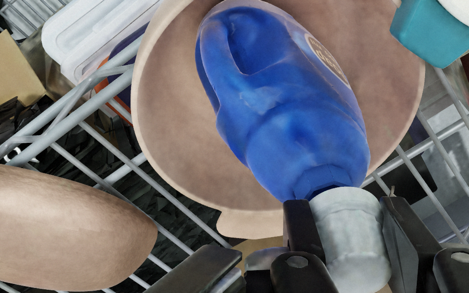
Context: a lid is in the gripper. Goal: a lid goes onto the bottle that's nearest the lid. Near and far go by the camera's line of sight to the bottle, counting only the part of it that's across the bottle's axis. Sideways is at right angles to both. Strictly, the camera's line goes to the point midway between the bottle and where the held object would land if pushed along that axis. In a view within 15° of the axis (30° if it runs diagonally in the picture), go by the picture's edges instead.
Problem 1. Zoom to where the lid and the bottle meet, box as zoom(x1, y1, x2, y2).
zoom(250, 123, 420, 293)
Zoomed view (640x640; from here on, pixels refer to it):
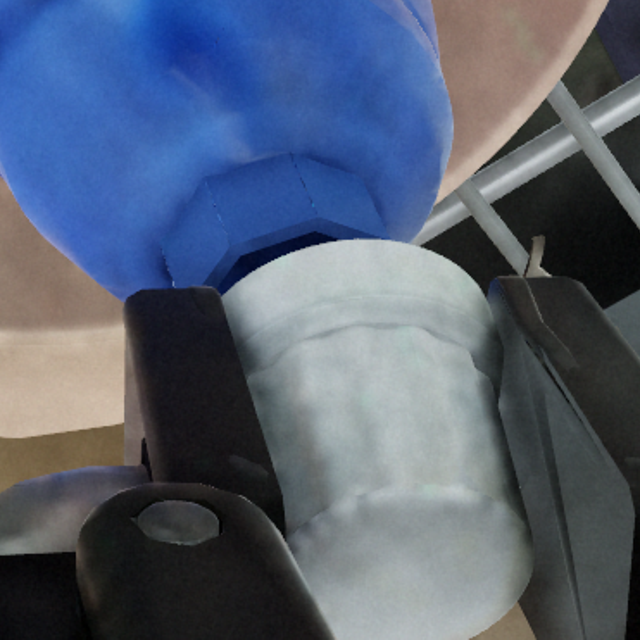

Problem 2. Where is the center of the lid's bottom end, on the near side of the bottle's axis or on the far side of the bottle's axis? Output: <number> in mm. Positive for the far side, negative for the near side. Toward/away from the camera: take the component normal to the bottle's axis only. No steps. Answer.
-3

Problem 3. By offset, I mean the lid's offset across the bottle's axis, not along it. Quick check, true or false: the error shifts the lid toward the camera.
True

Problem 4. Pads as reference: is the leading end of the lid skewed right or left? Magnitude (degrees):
left, 2 degrees

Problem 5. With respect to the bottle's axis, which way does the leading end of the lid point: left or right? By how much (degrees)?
right, 6 degrees

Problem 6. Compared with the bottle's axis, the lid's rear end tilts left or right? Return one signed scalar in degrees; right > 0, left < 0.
-6

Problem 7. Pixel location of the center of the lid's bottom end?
(338, 348)

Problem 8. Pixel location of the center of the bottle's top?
(296, 306)

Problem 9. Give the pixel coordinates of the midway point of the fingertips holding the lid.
(343, 398)

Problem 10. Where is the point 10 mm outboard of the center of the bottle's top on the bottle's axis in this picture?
(330, 390)

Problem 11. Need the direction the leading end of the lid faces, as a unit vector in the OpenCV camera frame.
[-0.04, -0.63, 0.78]

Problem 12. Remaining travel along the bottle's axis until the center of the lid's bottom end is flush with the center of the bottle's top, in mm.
9 mm

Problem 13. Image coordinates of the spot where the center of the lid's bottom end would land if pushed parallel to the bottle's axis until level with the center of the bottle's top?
(307, 272)
